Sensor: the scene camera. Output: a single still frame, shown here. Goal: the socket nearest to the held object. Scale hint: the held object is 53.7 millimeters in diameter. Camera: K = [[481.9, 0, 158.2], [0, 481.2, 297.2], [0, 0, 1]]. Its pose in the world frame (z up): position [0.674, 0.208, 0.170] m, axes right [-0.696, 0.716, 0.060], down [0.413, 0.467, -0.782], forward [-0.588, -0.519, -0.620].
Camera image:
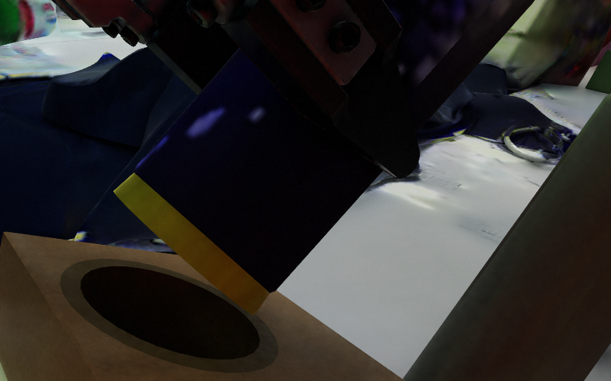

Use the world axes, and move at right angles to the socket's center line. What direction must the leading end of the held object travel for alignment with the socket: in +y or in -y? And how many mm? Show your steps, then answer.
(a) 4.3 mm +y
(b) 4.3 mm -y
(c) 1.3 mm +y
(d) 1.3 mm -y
Move right ≈ 1.8 mm, along [-0.50, 0.85, -0.20]
Move away from the camera ≈ -5.2 mm, along [-0.79, -0.53, -0.31]
y: 1.8 × 0.85 + -5.2 × -0.53 = 4.3 mm
Answer: a
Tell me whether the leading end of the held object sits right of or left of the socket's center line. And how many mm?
Left, 1.8 mm
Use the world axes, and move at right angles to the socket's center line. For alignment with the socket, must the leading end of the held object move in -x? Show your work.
Move right ≈ 1.8 mm, along [-0.50, 0.85, -0.20]
Move away from the camera ≈ -5.2 mm, along [-0.79, -0.53, -0.31]
x: 1.8 × -0.5 + -5.2 × -0.79 = 3.2 mm
Answer: No
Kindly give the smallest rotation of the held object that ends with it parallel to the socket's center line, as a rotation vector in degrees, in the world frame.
[12, 21, 5]
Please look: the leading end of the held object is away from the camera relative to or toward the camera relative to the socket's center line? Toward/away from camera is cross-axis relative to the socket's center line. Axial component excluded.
Away
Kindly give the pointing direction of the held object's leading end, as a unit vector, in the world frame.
[0.67, -0.21, -0.72]
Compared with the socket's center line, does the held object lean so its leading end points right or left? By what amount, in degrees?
Left, 22°
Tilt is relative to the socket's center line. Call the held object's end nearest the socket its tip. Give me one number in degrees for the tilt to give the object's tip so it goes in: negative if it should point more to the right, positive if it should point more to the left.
-22°
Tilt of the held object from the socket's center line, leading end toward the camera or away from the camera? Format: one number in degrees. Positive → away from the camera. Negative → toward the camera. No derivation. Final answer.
-12
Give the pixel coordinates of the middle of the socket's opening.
[171, 306]
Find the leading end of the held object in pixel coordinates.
[184, 253]
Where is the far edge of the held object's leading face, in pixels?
[182, 244]
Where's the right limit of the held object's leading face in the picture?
[253, 313]
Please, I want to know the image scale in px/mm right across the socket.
3.4
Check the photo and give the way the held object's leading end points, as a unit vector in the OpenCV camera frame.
[-0.66, 0.74, 0.16]
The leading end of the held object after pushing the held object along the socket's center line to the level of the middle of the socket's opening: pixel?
[168, 298]
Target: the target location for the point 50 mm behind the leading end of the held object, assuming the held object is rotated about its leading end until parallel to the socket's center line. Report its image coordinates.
[249, 74]
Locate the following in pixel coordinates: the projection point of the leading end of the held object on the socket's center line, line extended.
[189, 259]
